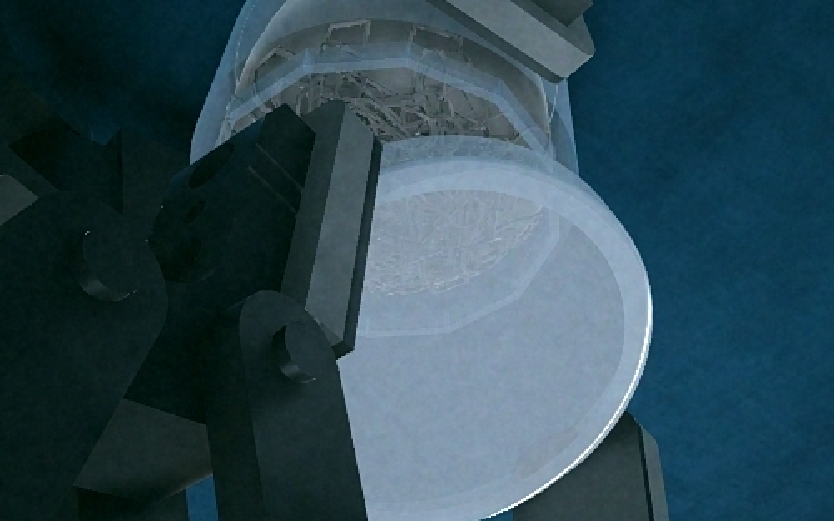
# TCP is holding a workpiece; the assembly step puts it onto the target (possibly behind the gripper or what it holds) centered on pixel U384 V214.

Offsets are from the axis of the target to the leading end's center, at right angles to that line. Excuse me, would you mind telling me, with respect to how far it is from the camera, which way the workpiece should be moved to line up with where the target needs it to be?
Nearer the camera

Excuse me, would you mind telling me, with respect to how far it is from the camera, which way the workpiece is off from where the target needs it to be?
Too far from the camera

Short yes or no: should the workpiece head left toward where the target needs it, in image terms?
Yes

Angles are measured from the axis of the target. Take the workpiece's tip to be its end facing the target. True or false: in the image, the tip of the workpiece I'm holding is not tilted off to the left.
False

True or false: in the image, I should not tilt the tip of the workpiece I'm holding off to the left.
True

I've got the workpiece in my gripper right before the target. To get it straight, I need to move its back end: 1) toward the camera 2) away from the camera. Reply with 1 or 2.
2
